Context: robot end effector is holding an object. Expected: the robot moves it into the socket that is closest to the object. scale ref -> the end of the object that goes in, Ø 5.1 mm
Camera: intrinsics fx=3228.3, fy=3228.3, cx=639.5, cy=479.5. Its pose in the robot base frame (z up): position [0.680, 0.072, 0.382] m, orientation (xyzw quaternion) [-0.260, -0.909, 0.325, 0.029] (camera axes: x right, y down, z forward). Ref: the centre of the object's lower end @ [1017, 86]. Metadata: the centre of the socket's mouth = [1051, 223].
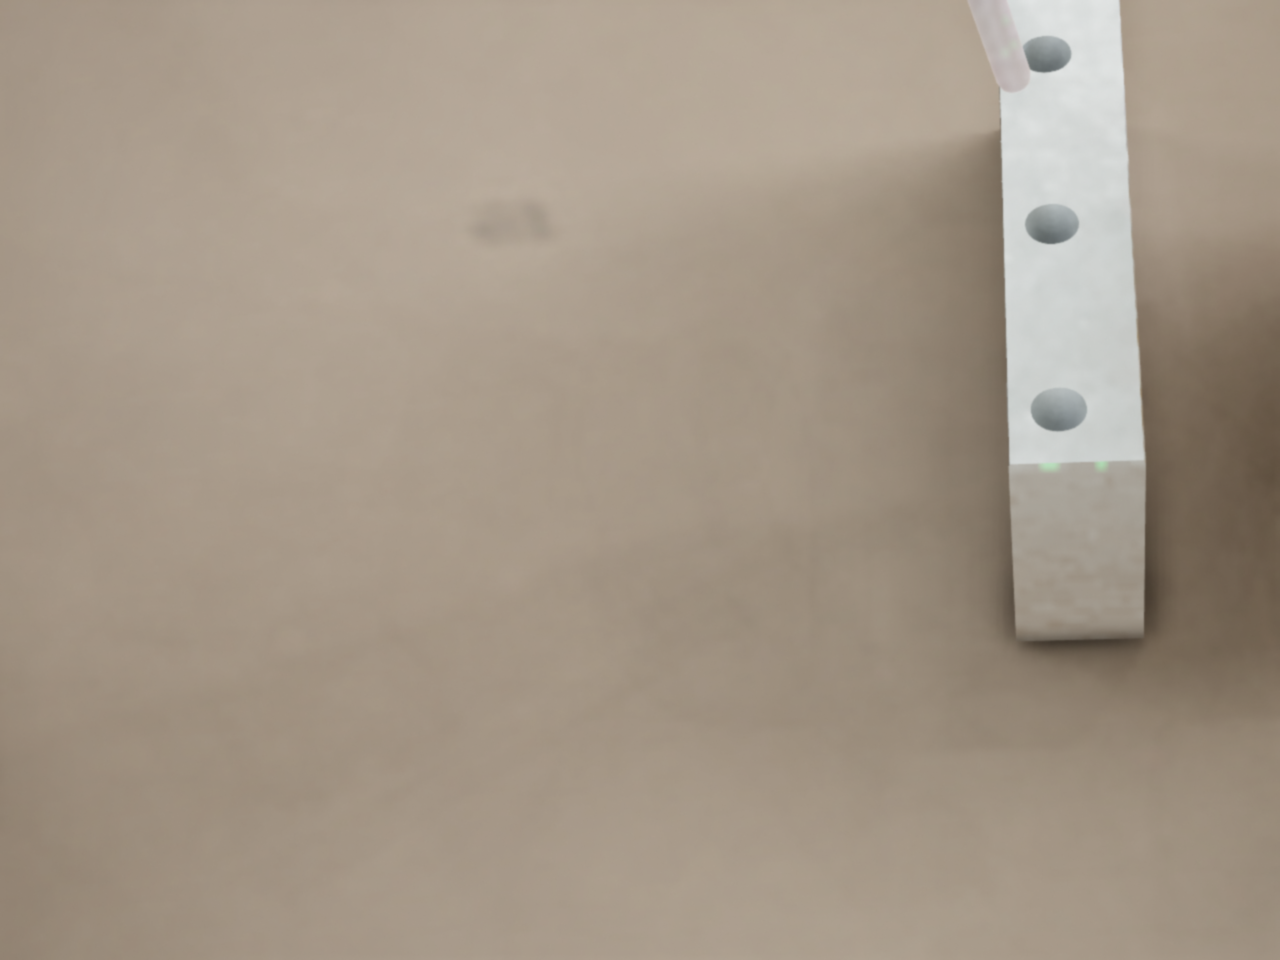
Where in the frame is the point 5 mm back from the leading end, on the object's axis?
[1007, 59]

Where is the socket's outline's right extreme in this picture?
[1079, 222]

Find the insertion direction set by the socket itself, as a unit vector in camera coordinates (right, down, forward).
[0.12, 0.61, 0.79]

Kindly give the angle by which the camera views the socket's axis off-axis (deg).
42

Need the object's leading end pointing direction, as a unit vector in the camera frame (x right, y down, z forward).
[0.33, 0.66, 0.68]

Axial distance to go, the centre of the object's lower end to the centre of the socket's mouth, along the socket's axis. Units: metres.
0.0198 m

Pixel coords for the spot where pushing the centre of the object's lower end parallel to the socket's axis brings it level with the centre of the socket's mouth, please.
[1020, 184]

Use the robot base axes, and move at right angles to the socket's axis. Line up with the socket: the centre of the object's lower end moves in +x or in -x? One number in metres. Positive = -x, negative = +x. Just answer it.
-0.0005

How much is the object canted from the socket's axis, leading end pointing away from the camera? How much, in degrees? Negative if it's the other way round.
-6

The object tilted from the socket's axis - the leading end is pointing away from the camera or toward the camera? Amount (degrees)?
6 degrees toward

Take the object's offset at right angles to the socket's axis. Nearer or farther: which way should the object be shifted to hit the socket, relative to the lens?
Nearer

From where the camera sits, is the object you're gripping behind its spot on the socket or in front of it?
Behind

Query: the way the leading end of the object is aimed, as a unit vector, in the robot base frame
[-0.14, 0.21, -0.97]

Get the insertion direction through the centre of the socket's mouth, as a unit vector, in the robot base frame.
[0.00, 0.00, -1.00]

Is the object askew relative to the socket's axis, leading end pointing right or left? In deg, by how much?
13 degrees right

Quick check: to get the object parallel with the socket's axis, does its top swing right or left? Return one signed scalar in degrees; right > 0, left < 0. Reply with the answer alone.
13

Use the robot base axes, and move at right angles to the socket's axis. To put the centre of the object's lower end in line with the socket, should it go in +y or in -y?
+y

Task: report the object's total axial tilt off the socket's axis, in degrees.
14

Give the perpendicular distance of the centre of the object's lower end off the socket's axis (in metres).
0.0088
